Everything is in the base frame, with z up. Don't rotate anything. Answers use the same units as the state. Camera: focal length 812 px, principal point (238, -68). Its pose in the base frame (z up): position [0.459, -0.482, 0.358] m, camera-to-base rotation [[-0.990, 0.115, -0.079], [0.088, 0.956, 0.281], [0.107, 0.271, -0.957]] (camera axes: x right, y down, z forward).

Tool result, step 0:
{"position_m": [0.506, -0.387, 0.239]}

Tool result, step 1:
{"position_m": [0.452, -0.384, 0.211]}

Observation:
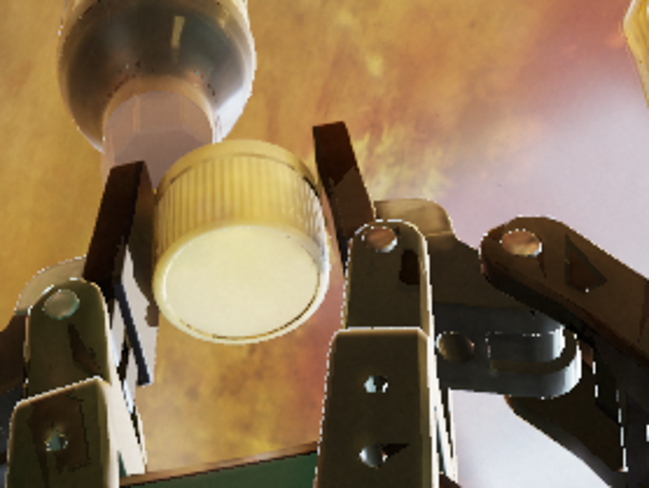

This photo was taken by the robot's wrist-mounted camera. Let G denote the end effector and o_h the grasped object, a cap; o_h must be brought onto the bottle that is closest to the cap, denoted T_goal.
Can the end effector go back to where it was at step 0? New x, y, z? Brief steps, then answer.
Now at [0.452, -0.384, 0.211]
Move by [0.054, -0.003, 0.028]
x: 0.452 + 0.054 = 0.506
y: -0.384 - 0.003 = -0.387
z: 0.211 + 0.028 = 0.239
=> [0.506, -0.387, 0.239]
